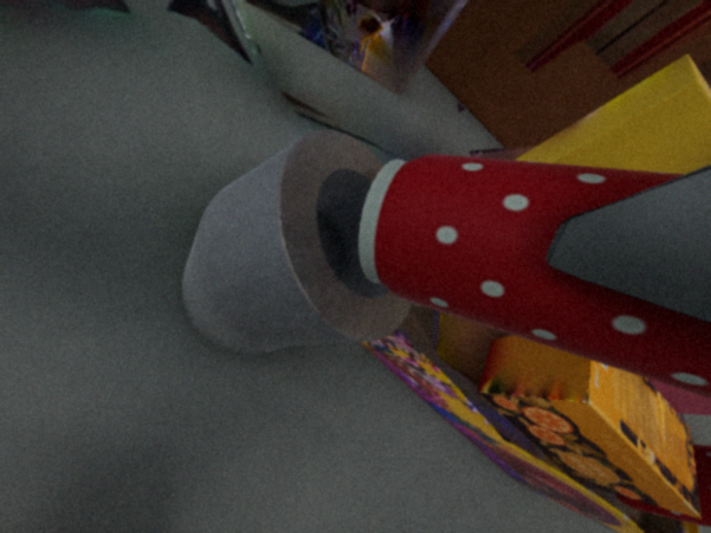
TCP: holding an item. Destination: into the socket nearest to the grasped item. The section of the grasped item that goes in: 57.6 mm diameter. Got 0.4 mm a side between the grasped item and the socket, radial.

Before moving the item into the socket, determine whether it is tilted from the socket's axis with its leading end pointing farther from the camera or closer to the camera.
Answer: closer

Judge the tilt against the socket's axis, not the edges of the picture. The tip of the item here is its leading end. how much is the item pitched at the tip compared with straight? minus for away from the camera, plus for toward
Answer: +2°

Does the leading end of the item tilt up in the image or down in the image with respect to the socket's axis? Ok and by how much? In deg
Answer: up, 26°

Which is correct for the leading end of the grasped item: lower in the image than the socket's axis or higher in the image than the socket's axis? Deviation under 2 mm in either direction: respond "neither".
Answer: neither

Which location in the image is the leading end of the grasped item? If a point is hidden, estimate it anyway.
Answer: [390, 223]

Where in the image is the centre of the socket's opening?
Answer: [364, 233]

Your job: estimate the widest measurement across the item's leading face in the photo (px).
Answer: 126 px

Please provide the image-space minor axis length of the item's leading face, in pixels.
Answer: 52 px

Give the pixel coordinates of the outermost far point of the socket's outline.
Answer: [395, 223]

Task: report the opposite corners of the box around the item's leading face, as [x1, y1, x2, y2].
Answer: [357, 159, 415, 282]

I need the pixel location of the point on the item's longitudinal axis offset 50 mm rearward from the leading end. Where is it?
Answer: [519, 249]

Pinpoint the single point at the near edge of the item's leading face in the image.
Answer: [357, 235]

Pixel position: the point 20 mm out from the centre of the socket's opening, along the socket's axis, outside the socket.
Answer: [402, 220]

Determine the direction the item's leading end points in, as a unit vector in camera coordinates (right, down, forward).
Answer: [-0.84, -0.24, 0.48]

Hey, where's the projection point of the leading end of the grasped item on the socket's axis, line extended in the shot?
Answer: [389, 224]

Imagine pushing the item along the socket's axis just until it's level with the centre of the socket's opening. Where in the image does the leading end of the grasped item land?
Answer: [365, 231]
